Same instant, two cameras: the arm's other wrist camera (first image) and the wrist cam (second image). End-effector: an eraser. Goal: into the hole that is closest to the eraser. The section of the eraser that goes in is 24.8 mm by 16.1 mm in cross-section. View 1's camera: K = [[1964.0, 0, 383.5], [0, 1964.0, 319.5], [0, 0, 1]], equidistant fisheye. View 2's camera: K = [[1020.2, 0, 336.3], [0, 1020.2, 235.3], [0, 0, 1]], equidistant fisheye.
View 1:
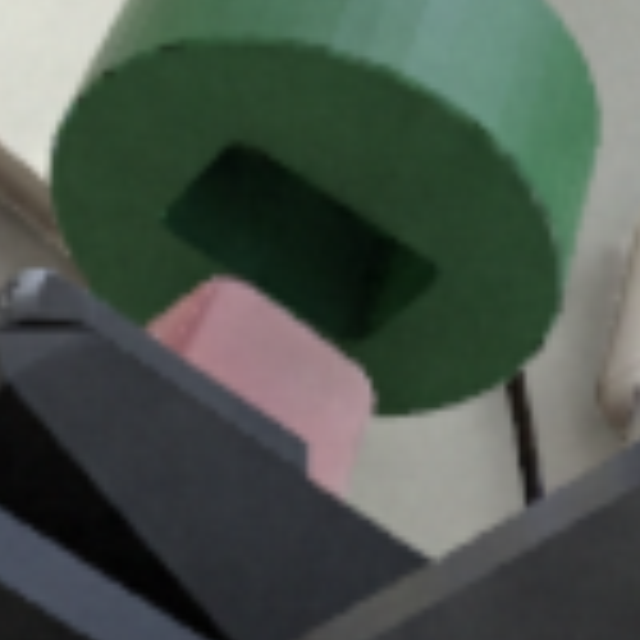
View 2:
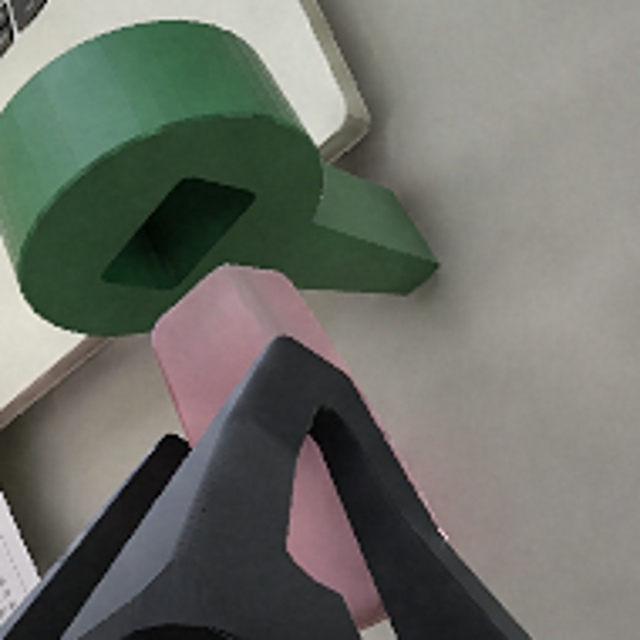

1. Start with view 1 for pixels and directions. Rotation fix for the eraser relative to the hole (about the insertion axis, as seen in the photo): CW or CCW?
CCW
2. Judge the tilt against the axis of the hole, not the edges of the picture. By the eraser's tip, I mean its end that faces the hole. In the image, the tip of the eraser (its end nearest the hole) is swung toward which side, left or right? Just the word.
right
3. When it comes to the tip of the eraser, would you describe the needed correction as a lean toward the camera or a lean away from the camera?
Away
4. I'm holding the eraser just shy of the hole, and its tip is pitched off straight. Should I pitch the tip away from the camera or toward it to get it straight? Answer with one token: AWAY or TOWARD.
AWAY
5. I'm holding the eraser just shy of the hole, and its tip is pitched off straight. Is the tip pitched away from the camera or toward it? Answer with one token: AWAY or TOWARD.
TOWARD
